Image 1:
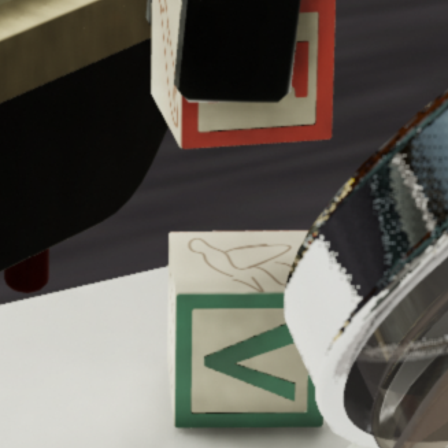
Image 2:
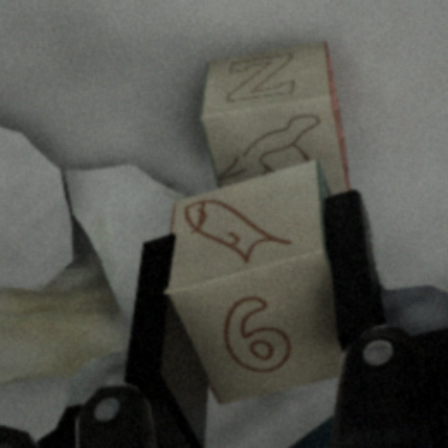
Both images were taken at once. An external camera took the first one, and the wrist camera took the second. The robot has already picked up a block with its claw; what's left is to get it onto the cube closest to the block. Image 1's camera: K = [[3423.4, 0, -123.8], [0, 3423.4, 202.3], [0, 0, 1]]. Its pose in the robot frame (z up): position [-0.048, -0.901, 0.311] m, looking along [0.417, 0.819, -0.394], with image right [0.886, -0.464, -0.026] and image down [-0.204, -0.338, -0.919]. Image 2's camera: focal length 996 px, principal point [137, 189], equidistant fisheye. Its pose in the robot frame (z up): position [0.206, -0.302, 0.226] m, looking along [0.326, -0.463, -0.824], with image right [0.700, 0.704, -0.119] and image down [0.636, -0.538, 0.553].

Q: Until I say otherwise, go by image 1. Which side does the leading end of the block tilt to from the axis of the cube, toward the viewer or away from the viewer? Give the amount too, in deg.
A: 1° toward
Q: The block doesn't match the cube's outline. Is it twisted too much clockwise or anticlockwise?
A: anticlockwise
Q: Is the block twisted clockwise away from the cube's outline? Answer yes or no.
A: No
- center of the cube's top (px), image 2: [277, 162]
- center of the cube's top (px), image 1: [246, 260]
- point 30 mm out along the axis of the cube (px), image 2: [277, 239]
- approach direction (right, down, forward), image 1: [0.03, 0.92, 0.39]
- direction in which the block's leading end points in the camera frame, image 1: [0.02, 0.92, 0.38]
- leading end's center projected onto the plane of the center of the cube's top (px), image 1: [237, 263]
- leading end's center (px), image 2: [269, 237]
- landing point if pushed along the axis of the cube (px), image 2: [271, 156]
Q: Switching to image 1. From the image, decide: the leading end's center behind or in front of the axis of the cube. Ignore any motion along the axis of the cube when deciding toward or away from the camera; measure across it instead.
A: in front
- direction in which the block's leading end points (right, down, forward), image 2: [0.11, -0.55, 0.83]
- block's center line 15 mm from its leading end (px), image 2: [269, 283]
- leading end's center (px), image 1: [239, 116]
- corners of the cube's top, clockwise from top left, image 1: [167, 230], [315, 229], [328, 292], [174, 293]
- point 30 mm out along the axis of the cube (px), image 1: [248, 120]
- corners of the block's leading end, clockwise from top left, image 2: [173, 201], [318, 157], [361, 271], [225, 308]
